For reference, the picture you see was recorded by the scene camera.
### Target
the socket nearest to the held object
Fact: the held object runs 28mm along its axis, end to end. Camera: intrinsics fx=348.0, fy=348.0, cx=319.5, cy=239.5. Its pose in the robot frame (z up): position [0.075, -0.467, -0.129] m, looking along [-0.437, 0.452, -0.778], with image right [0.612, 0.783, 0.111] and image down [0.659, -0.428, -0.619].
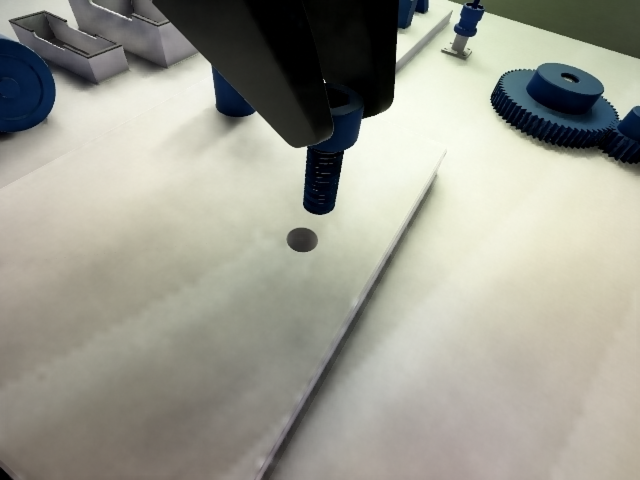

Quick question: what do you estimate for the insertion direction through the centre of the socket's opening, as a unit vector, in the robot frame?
[0.00, 0.00, -1.00]
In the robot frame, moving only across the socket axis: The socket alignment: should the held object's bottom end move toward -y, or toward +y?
-y
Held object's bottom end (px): (318,204)
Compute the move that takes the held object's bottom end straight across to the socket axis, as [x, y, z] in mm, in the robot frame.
[-3.1, -1.5, 0.0]
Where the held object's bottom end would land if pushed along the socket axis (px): (312,244)
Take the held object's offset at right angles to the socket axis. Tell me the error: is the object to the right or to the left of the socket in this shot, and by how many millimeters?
To the right, 3 millimeters
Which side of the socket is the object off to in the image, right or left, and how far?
Right, 3 mm
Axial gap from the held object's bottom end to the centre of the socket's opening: 17 mm
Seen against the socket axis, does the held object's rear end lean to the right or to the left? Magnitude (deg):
1 degree left
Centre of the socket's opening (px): (302,239)
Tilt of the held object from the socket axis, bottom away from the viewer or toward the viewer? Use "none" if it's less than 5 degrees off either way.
none
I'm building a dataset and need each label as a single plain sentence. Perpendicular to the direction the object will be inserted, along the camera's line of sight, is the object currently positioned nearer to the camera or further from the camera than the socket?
It is positioned nearer to the camera.
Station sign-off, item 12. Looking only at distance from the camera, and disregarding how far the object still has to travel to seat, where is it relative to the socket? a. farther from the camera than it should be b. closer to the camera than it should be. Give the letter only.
b
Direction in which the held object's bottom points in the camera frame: [-0.09, 0.64, 0.76]
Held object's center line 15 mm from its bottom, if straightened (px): (326,156)
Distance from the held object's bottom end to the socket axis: 3 mm
